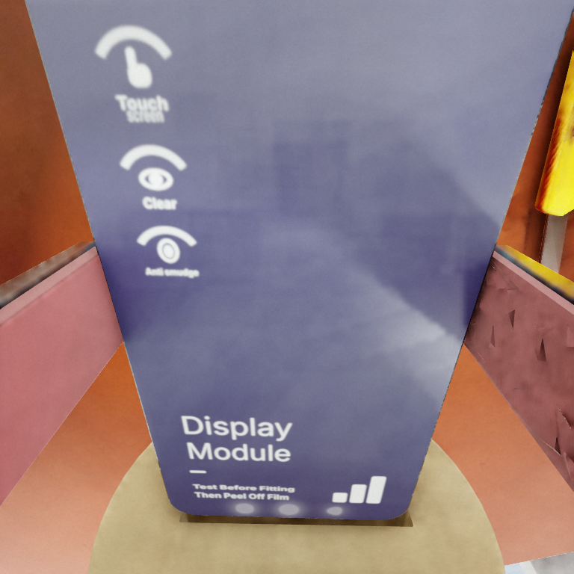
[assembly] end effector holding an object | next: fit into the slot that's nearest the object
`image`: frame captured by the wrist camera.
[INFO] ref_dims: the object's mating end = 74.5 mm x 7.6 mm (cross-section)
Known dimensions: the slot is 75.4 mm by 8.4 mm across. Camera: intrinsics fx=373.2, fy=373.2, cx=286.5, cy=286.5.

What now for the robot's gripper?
Tilt the object's back end 4° further from the camera, pivoting on its leading end. Shift the object 2.6 mm to the right. Then guide it straight in.
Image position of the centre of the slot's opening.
[295, 511]
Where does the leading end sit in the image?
[288, 507]
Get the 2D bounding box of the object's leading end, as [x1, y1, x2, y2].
[187, 494, 391, 521]
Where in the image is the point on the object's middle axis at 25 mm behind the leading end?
[288, 461]
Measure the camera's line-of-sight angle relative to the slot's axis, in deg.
32
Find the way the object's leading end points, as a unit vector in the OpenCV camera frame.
[-0.01, 0.85, 0.53]
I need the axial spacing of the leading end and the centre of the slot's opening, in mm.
2.2
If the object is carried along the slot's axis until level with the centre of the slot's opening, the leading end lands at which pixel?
[287, 511]
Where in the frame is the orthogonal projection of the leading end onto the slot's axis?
[295, 507]
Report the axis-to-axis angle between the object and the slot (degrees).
4
